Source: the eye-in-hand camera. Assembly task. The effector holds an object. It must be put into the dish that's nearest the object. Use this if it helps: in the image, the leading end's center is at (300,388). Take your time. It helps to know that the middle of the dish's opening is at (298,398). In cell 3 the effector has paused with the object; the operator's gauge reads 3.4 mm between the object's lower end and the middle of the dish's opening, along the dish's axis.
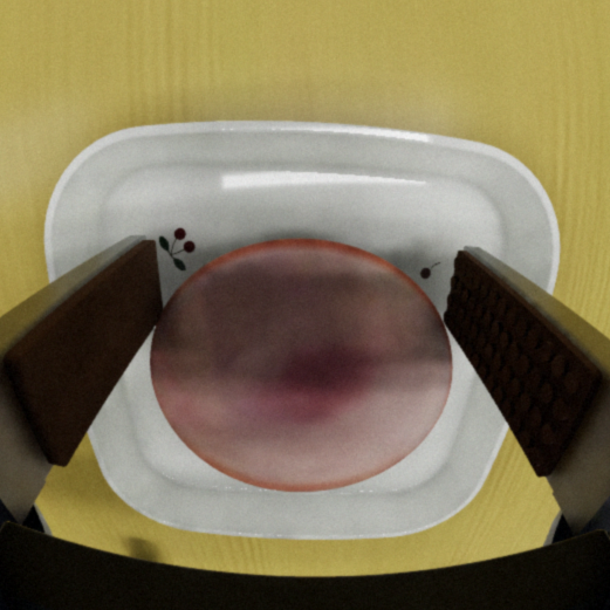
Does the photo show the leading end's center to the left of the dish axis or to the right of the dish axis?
Right

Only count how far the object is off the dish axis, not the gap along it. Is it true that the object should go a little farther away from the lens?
Yes

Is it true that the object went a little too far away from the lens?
No

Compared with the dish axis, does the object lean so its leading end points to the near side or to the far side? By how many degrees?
2.9 degrees to the near side

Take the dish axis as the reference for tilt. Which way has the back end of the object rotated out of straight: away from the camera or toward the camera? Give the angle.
Away from the camera, 2.9°

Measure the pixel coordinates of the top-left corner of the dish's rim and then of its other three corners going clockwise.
(42,149), (568,172), (456,527), (125,517)

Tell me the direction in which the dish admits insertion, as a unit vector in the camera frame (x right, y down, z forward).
[0.00, -0.38, 0.92]

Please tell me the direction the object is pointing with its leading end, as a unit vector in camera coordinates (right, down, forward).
[0.01, -0.43, 0.90]

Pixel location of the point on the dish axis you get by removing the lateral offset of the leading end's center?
(298,405)
